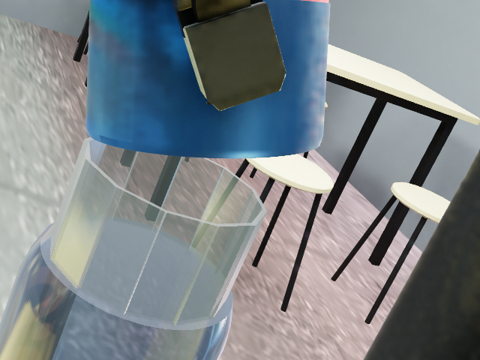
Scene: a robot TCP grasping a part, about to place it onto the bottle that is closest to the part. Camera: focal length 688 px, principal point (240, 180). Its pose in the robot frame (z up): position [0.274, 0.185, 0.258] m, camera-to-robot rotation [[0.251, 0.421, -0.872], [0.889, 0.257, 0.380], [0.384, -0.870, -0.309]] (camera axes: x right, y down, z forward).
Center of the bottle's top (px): (177, 175)
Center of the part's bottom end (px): (205, 134)
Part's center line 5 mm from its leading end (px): (206, 116)
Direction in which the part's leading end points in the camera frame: [-0.05, 0.97, 0.23]
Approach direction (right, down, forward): [-0.38, 0.87, 0.31]
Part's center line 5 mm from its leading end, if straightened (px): (212, 117)
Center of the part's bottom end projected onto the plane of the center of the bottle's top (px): (182, 190)
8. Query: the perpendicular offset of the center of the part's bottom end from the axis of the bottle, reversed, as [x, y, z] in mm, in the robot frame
[-9.9, 0.4, 0.0]
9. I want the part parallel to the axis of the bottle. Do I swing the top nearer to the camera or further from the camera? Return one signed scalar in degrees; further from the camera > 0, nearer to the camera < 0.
-5
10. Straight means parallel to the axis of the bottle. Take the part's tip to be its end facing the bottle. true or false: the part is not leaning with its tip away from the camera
true
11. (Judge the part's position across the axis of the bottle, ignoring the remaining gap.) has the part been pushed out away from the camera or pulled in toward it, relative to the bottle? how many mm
pulled in toward the camera, 9.5 mm
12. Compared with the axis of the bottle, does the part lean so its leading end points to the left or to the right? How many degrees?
20 deg right
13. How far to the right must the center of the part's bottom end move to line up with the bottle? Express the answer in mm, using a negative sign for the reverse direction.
-2.8
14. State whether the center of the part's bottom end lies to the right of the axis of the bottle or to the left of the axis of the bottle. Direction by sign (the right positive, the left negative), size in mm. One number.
2.8
